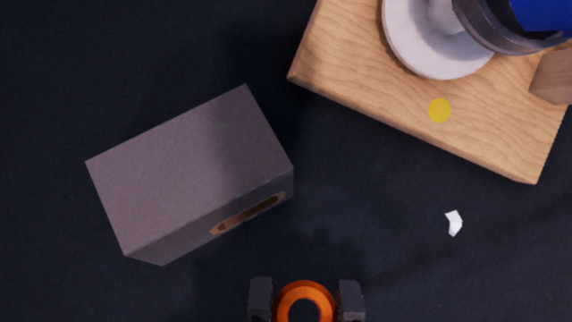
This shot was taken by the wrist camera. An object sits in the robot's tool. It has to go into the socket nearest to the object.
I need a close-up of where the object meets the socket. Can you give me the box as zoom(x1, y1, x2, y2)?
zoom(150, 142, 330, 322)
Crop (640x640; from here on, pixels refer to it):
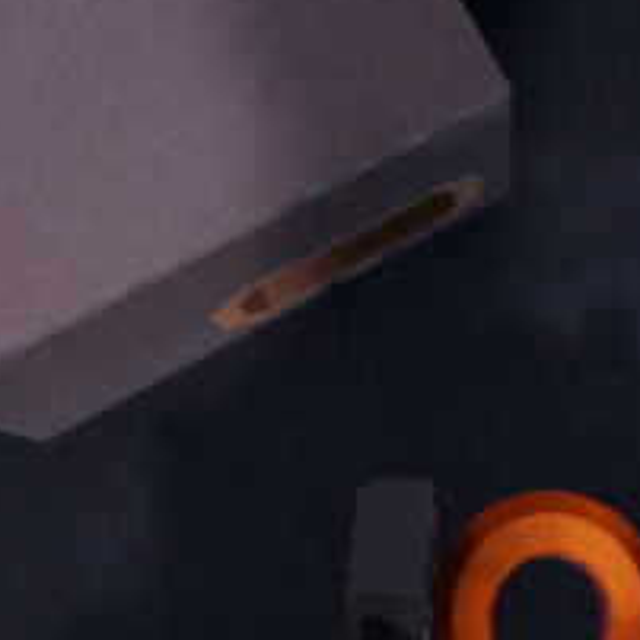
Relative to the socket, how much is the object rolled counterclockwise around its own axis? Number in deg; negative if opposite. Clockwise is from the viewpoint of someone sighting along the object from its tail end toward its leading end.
-2
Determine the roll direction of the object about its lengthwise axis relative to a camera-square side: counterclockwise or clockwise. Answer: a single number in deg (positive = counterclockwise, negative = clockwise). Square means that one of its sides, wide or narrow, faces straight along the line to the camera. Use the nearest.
-2
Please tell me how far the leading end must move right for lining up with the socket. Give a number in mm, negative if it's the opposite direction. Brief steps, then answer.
Leading end at x=492, y=506, socket at x=350, y=253
Gap along the axis ≈ 32.7 mm
Pushed straight in, it lands at x=359, y=253
Its miss has a component of 7.7 px right
Scale that way ≈ 8.61 px/mm
Offset = 7.7 / 8.61 = 0.9 mm
Answer: -0.9
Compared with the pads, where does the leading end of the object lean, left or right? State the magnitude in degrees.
30 degrees left
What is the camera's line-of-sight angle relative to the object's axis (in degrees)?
88
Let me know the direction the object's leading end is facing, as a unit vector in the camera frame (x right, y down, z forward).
[-0.47, -0.84, 0.27]
